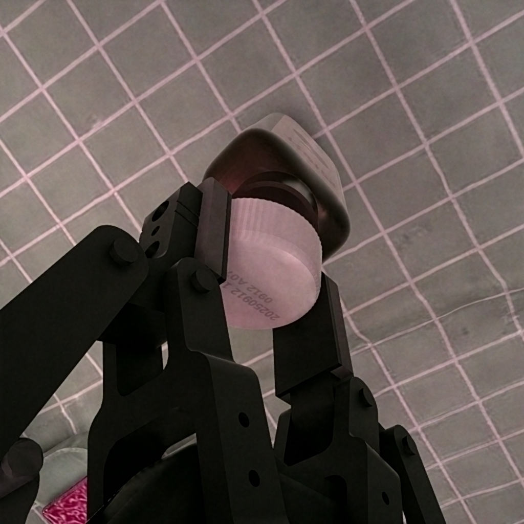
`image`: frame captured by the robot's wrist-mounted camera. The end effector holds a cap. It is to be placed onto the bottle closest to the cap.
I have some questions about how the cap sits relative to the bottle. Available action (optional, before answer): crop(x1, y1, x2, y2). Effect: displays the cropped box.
crop(150, 130, 370, 350)
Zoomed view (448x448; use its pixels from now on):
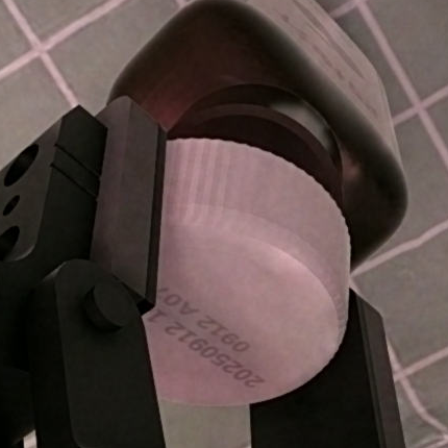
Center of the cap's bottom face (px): (209,244)
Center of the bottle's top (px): (240,206)
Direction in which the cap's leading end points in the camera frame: [0.09, -0.73, 0.68]
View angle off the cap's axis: 46°
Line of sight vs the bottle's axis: 17°
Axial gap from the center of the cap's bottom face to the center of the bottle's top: 21 mm
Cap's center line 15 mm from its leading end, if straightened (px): (196,278)
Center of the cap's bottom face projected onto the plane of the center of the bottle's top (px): (224,205)

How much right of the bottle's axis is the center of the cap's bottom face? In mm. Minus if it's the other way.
-2

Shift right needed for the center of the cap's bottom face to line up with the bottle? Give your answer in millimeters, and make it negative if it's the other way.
+2

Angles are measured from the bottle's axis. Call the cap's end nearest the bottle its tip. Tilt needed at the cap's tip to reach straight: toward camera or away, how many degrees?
Away, 26°

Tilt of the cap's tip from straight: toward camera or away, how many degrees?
Toward, 26°
